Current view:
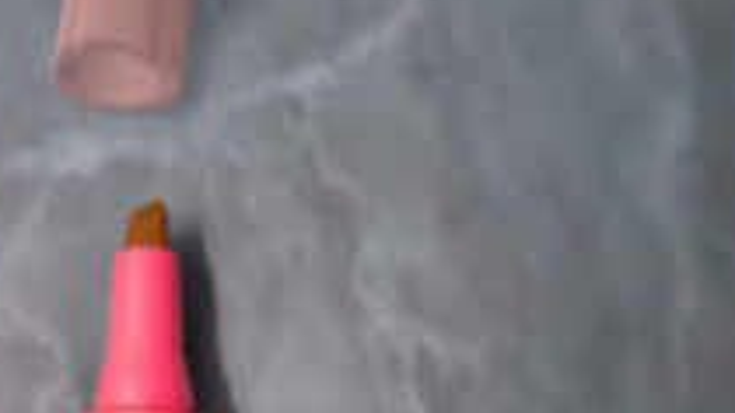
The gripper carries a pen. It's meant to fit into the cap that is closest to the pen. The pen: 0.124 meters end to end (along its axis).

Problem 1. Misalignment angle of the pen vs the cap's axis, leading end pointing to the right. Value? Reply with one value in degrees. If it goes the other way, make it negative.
-6
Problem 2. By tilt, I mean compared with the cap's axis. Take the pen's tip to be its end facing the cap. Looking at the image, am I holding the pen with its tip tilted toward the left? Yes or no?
Yes
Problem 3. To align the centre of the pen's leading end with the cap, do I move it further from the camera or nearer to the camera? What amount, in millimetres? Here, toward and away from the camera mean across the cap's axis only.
further, 0.4 mm
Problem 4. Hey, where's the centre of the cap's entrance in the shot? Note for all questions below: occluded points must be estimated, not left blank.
x=112, y=78
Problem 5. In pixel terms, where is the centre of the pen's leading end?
x=151, y=199
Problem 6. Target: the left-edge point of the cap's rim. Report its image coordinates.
x=67, y=71
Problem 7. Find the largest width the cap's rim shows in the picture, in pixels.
89 px
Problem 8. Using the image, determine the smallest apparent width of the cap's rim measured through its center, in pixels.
50 px
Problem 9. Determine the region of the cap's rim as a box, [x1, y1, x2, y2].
[68, 51, 156, 102]
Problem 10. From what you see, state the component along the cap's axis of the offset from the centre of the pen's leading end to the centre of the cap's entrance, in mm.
14.9 mm
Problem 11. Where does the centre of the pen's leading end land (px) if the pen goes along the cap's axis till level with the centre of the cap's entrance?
x=166, y=83
